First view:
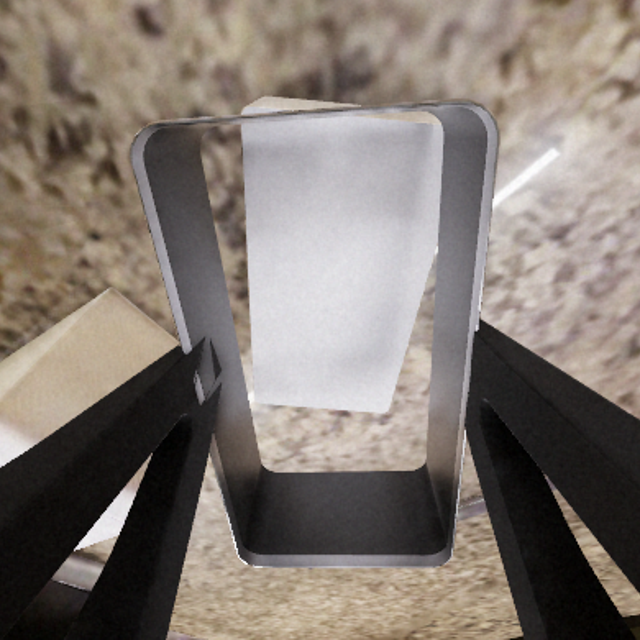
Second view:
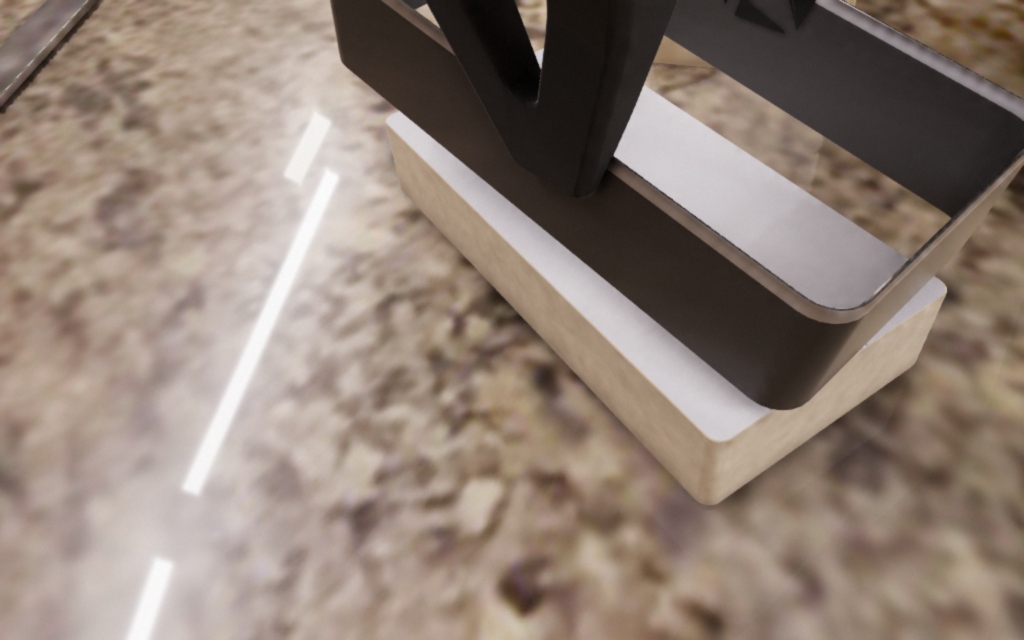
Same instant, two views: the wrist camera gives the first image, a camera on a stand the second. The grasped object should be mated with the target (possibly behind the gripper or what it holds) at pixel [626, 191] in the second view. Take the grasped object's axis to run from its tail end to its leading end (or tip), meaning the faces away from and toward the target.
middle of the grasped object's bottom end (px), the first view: [333, 332]
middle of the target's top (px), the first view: [334, 301]
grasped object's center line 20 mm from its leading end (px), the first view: [331, 392]
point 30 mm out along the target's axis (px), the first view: [332, 394]
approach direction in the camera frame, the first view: [0.03, -0.50, 0.86]
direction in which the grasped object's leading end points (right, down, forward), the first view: [0.03, -0.35, 0.93]
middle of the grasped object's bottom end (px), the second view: [629, 135]
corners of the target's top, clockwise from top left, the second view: [378, 117], [572, 34], [958, 289], [716, 452]
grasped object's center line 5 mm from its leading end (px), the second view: [633, 113]
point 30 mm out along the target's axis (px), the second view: [630, 42]
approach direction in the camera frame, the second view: [0.08, 0.66, 0.75]
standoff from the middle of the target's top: 12 mm
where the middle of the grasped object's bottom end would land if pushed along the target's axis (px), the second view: [627, 191]
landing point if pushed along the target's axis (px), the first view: [333, 301]

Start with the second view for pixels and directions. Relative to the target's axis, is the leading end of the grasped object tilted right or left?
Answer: left

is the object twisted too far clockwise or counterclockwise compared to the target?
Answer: counterclockwise

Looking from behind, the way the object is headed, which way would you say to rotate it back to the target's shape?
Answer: Clockwise.

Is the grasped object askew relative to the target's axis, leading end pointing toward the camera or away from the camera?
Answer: away

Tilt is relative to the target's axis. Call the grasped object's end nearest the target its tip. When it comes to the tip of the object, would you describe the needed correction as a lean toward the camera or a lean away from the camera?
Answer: Toward
